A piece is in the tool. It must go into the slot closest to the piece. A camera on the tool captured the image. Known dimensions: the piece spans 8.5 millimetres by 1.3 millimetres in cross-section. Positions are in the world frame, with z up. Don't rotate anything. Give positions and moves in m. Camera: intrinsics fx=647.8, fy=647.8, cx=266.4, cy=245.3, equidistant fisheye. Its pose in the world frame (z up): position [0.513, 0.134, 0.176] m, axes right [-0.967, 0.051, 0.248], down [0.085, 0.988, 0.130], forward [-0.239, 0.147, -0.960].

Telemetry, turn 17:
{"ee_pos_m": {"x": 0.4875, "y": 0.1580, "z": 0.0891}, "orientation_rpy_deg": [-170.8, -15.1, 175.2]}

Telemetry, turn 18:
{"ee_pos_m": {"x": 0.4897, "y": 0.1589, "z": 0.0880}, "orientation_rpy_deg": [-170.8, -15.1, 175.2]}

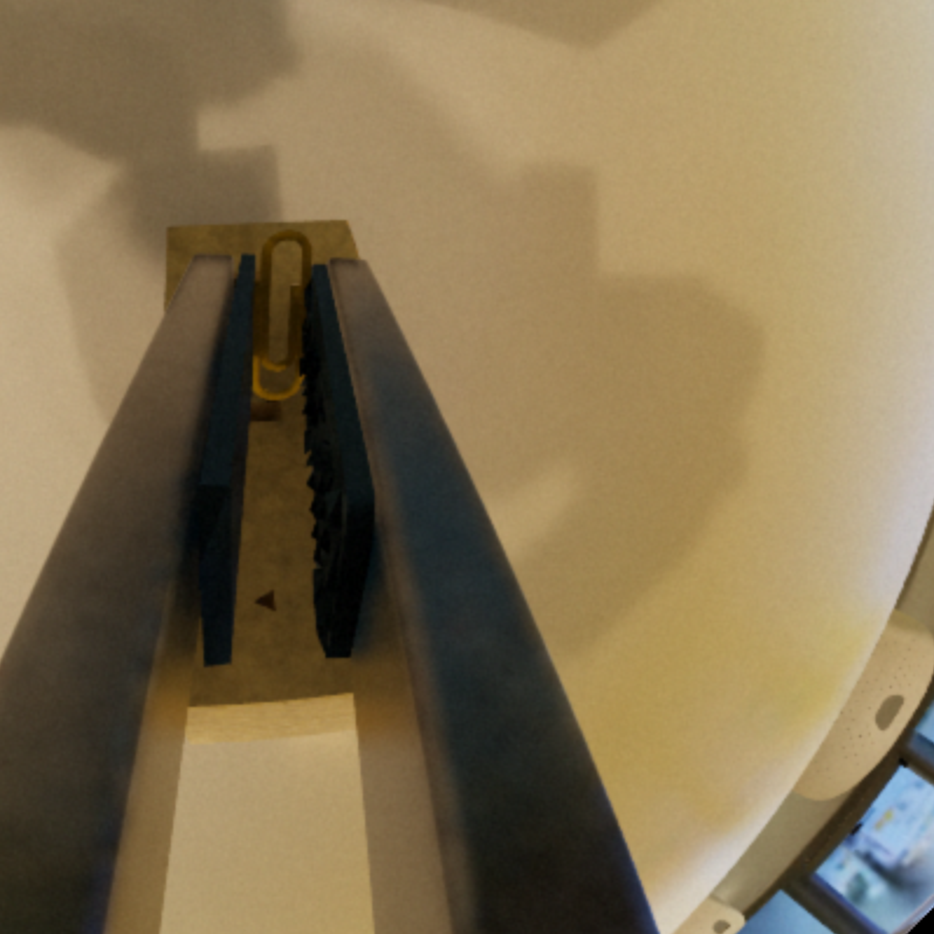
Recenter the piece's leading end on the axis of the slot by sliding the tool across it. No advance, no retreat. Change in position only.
{"x": 0.0043, "y": 0.0000, "z": -0.0004}

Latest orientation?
[-170.8, -15.1, 175.2]
